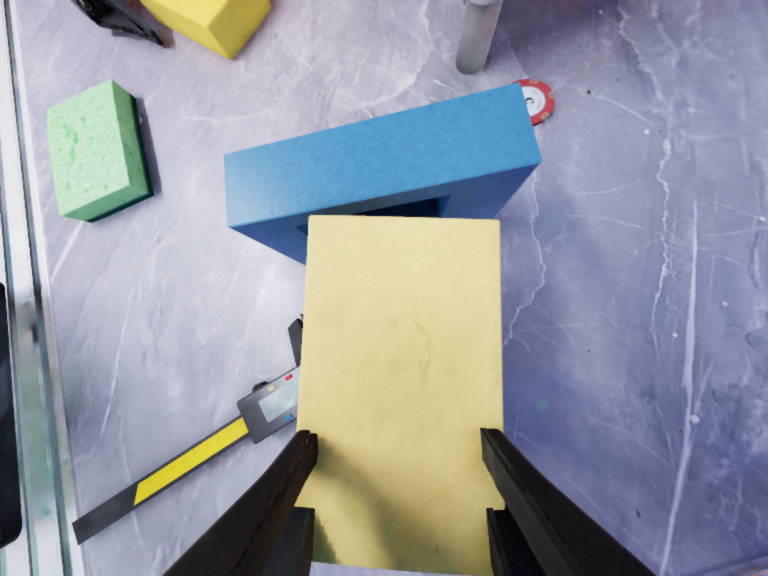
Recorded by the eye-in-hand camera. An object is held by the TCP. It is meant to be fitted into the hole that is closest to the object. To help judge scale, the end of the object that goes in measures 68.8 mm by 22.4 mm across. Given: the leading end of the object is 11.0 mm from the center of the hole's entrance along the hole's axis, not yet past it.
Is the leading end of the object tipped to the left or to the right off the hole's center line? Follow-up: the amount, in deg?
right, 11°

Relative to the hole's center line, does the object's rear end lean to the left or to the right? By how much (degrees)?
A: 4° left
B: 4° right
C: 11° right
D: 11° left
D

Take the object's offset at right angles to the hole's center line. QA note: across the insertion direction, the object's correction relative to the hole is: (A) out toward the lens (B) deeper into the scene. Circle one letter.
B

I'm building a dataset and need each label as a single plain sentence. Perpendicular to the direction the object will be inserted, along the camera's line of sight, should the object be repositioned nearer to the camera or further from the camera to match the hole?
It should be repositioned further from the camera.
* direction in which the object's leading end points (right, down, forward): [0.03, -1.00, 0.09]
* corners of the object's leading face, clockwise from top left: (307, 212), (500, 216), (476, 236), (325, 233)

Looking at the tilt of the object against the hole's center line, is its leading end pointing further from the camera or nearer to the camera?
nearer

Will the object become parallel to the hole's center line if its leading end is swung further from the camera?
yes
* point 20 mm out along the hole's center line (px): (380, 261)
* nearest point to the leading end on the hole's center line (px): (377, 243)

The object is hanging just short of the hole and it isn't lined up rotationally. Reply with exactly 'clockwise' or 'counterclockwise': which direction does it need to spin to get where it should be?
counterclockwise
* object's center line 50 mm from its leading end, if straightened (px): (423, 352)
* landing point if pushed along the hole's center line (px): (397, 200)
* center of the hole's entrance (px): (374, 221)
